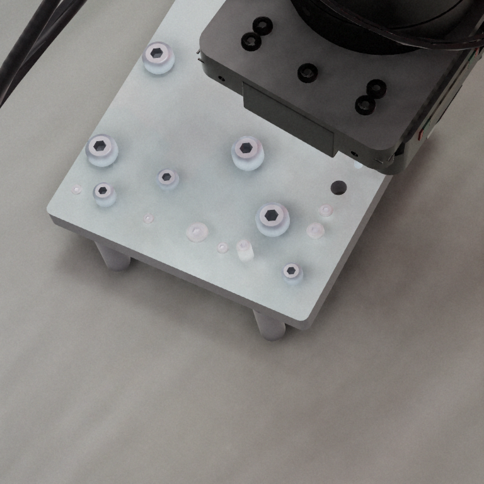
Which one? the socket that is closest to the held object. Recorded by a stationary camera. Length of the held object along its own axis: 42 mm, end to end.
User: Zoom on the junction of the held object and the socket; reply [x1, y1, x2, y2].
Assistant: [310, 100, 420, 210]
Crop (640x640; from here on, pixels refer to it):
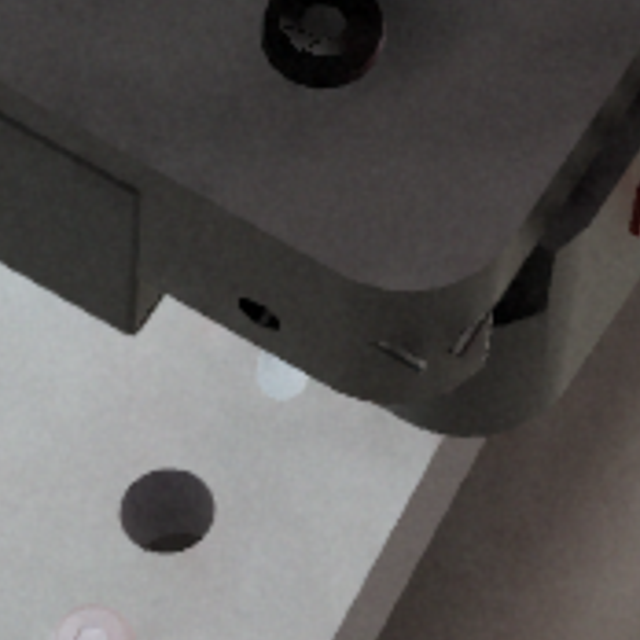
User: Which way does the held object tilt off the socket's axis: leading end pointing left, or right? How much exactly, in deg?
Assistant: Unclear from this view: probably between 23° left and 8° right. I'd look again from closer, or from another side.
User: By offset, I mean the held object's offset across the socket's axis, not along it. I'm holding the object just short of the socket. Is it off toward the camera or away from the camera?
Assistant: It's off away from the camera.
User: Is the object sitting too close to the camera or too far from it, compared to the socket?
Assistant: Too far
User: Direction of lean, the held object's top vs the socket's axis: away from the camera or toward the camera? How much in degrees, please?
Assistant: Can't tell exactly from this view: somewhere between 19° toward and 17° away. I'd look again from closer, or from another side.
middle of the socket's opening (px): x=167, y=511
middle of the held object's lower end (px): x=280, y=380
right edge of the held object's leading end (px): x=306, y=377
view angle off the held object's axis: 23°
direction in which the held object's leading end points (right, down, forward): [-0.02, 0.33, 0.94]
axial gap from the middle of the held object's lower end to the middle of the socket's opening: 7 mm
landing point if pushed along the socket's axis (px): x=287, y=429
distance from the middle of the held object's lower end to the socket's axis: 10 mm
